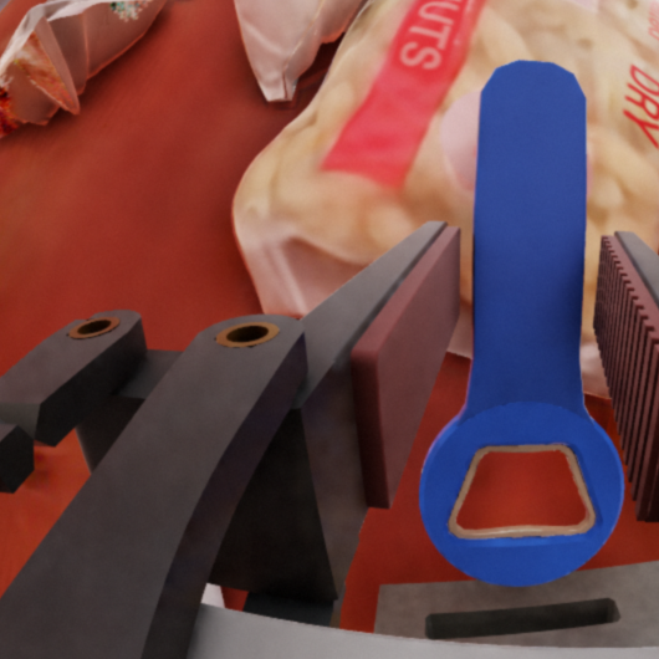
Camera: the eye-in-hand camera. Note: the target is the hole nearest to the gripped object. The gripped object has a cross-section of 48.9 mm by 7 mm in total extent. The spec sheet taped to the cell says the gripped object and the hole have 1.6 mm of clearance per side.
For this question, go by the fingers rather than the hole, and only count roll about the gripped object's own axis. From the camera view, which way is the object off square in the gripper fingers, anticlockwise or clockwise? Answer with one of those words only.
anticlockwise
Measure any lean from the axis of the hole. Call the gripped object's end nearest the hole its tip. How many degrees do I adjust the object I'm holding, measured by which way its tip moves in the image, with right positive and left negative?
2°
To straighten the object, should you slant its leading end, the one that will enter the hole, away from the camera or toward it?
away
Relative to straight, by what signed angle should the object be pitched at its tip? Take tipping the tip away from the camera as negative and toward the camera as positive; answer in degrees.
-10°
